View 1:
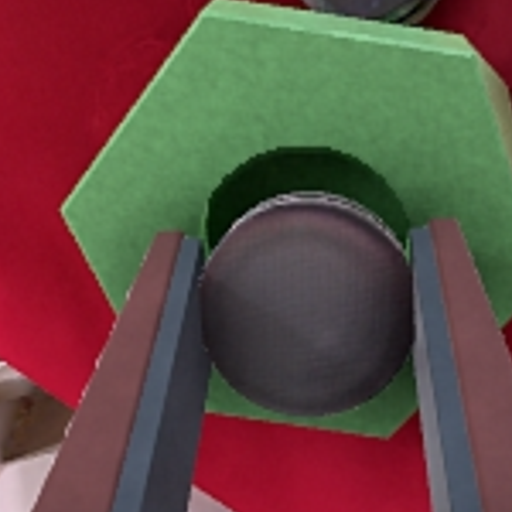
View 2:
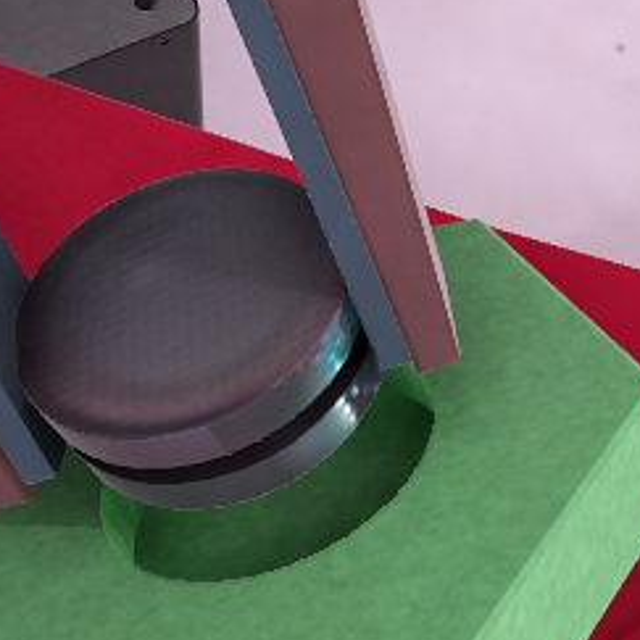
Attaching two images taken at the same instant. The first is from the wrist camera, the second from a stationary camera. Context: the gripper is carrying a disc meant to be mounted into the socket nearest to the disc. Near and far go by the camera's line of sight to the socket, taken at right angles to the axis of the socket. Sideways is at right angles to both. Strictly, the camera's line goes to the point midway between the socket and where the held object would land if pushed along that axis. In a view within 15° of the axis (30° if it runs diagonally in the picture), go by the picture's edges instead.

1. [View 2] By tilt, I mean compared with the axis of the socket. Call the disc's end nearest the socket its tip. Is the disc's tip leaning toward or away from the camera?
It's leaning away from the camera.
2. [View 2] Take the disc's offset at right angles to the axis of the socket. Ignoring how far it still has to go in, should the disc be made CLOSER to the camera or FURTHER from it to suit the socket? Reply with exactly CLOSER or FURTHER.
CLOSER
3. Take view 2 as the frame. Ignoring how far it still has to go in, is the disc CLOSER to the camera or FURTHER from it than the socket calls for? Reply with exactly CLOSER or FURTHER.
FURTHER
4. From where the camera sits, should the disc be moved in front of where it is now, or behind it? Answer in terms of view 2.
in front
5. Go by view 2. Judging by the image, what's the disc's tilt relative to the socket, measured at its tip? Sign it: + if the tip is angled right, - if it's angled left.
4.0°
